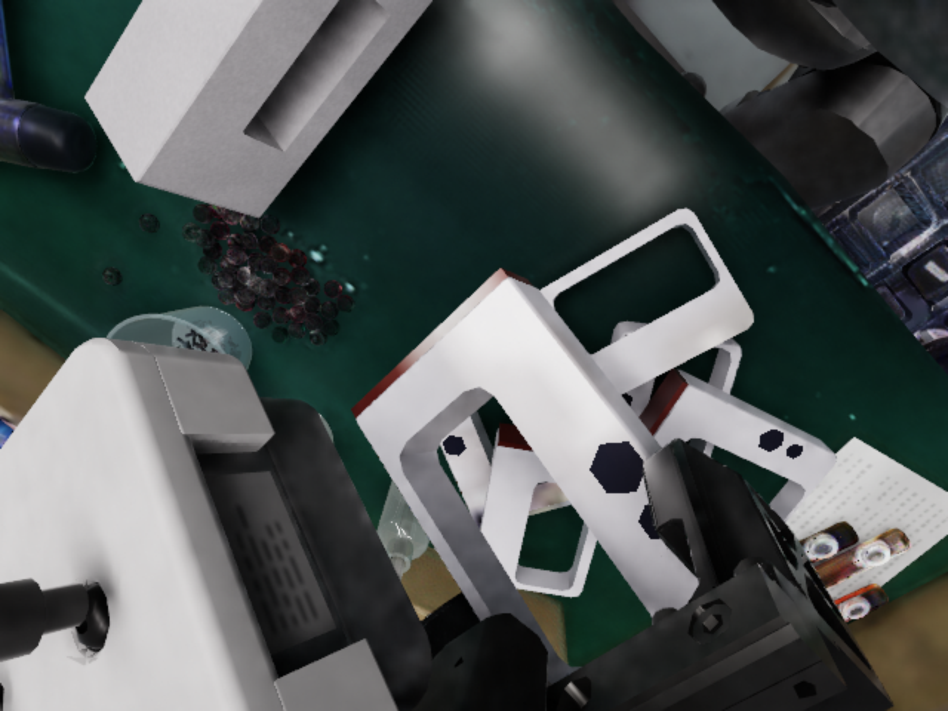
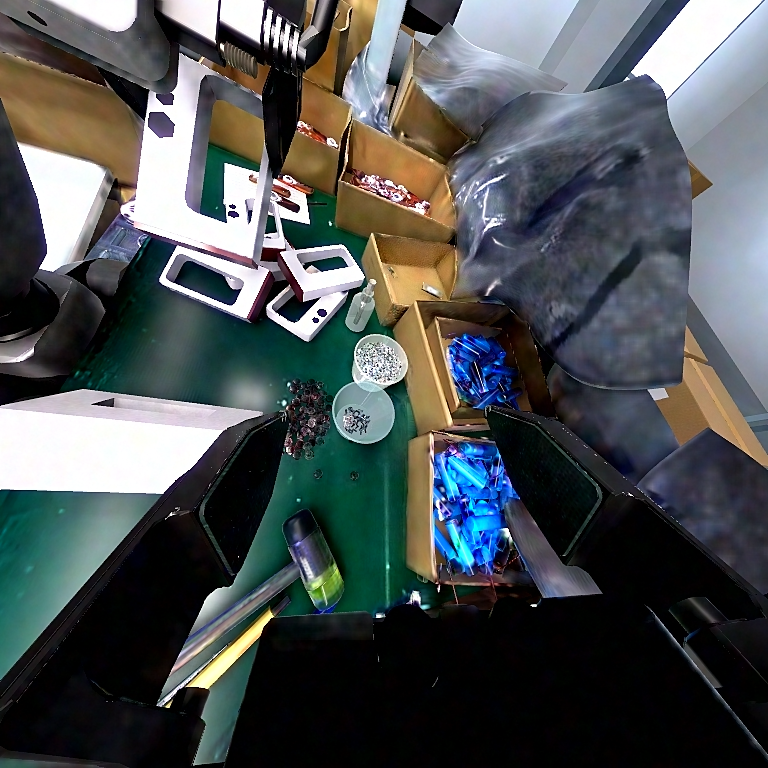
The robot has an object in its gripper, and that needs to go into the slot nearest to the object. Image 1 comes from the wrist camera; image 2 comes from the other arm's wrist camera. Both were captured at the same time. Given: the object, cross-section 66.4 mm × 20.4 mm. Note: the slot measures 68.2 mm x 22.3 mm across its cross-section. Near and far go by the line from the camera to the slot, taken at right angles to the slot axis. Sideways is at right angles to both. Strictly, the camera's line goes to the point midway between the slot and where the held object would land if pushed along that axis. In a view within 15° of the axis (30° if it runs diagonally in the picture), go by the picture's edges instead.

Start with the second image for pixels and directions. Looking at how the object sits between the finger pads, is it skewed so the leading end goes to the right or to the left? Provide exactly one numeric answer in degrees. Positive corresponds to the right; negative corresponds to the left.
0
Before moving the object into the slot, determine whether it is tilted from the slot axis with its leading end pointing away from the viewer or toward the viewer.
away
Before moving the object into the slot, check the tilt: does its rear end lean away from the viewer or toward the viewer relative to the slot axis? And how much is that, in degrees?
4° toward
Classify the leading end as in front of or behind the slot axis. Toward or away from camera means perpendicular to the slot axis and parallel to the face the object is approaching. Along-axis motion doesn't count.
in front
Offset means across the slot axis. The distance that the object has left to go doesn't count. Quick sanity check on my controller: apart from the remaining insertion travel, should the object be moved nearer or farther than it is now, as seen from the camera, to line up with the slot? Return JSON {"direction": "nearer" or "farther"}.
{"direction": "farther"}
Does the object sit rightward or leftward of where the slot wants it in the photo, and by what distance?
Rightward, 11.8 mm
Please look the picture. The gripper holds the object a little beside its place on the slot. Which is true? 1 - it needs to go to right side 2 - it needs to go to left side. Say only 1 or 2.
2
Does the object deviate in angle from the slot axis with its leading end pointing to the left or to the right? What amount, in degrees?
0°
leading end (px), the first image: [438, 345]
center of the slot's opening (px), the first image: [315, 74]
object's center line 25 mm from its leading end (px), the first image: [482, 411]
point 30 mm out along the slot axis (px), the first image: [356, 126]
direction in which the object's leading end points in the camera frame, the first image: [-0.54, -0.78, 0.33]
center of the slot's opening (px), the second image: [160, 407]
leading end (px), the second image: [202, 251]
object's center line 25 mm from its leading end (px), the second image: [207, 212]
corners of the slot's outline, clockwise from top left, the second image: [89, 404], [114, 397], [216, 410], [205, 417]
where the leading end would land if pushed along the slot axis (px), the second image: [180, 416]
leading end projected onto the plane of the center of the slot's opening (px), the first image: [256, 97]
